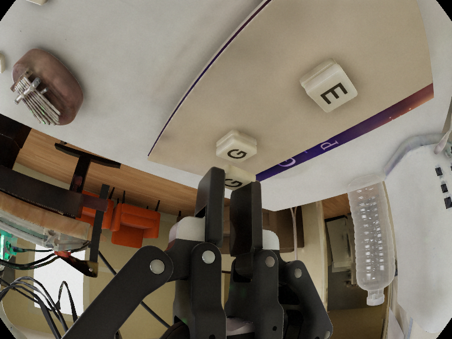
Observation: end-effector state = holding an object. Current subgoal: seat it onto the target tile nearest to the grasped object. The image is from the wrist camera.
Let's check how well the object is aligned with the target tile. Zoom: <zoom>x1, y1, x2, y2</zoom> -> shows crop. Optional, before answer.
<zoom>180, 120, 280, 220</zoom>
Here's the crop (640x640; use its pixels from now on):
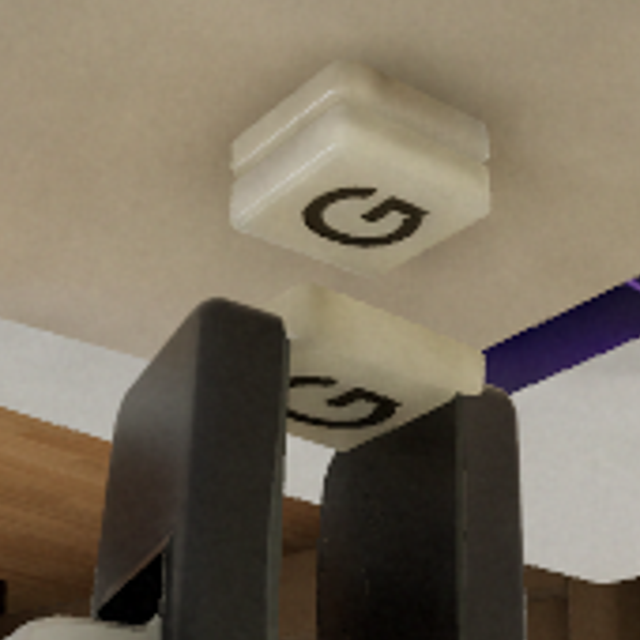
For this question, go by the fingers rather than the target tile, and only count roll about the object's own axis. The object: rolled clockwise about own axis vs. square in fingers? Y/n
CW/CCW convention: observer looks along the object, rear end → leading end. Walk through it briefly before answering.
Across its leading end, its midline runs from [240, 316] to [422, 384]
Square in the fingers, that would run from [234, 320] to [428, 380]
So it's rolled about 6° clockwise
So: Yes
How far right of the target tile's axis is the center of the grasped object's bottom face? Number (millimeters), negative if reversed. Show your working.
Leading end at [335, 351], target tile at [360, 221]
Gap along the axis ≈ 17.0 mm
Pushed straight on, it lands at [336, 185]
Its miss has a component of 23.5 px left
Scale that way ≈ 10.49 px/mm
Offset = 23.5 / 10.49 = 2.2 mm
So: -2.2
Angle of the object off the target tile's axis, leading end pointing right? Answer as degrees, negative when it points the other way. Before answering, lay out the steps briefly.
Leading end at [335, 351]
10 mm back along its center line: [324, 460]
If it were straight, that would be at [334, 461]
The difference has a component of 10.2 px left
At about 12.04 px/mm, that's 10.2 / 12.04 = 0.8 mm
Its rear end leans asin(0.8 / 10) = 5° that way, so its leading end points right
So: 5
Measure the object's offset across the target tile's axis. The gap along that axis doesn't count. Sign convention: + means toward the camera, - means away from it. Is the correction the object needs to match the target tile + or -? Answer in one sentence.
The correction is -.
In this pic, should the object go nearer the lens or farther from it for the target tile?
Farther
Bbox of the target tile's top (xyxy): [222, 142, 500, 285]
